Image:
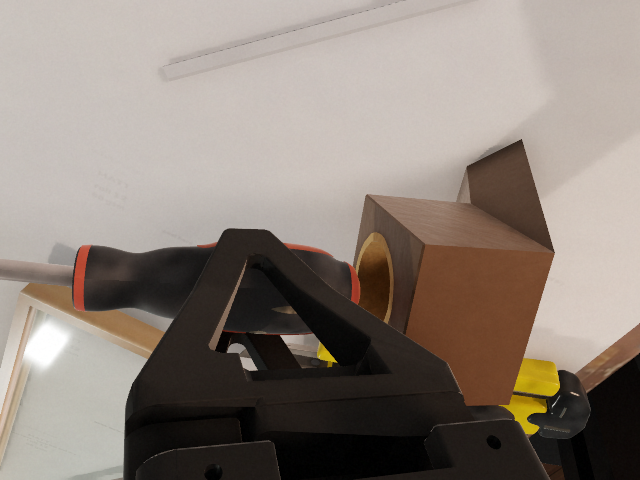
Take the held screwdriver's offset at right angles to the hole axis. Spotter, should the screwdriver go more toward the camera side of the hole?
No

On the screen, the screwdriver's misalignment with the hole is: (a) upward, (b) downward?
(b) downward

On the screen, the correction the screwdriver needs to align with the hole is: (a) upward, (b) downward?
(a) upward

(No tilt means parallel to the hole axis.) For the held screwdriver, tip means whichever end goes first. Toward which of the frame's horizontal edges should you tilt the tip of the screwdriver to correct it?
Toward the top edge

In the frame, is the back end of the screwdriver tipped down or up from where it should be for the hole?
up
